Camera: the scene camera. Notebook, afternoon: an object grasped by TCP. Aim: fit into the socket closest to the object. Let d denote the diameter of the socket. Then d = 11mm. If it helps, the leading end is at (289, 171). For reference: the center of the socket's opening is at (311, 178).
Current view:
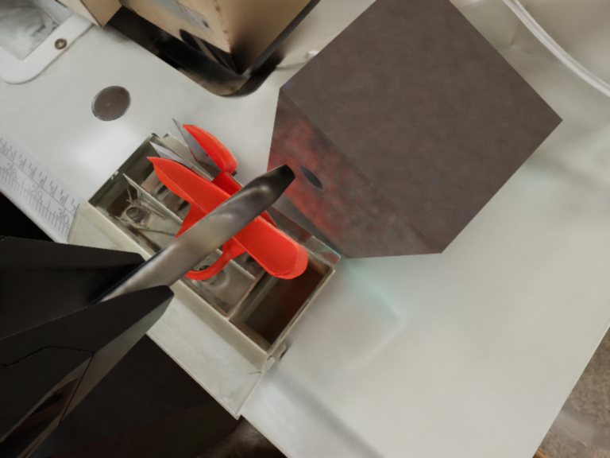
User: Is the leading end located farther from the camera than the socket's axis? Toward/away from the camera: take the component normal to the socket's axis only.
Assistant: no
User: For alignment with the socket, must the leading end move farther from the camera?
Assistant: yes
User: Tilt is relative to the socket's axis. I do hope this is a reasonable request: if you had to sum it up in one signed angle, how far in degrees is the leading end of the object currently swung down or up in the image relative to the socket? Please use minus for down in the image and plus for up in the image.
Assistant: -5°
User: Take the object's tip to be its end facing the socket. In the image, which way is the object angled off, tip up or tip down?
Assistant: Tip down
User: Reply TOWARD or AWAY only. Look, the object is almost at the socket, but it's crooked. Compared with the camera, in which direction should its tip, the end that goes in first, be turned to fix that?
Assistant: TOWARD
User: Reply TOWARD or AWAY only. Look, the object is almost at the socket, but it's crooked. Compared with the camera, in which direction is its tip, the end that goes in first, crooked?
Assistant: AWAY
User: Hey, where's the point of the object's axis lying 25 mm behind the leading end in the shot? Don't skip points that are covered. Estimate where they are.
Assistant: (228, 218)
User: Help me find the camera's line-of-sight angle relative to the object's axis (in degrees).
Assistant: 70
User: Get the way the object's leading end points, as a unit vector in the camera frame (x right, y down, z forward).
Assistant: [0.73, -0.62, 0.29]
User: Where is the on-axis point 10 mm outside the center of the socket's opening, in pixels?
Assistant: (291, 197)
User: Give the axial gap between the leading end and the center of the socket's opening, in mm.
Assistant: 5.9
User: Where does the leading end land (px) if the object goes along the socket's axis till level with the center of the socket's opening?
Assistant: (301, 159)
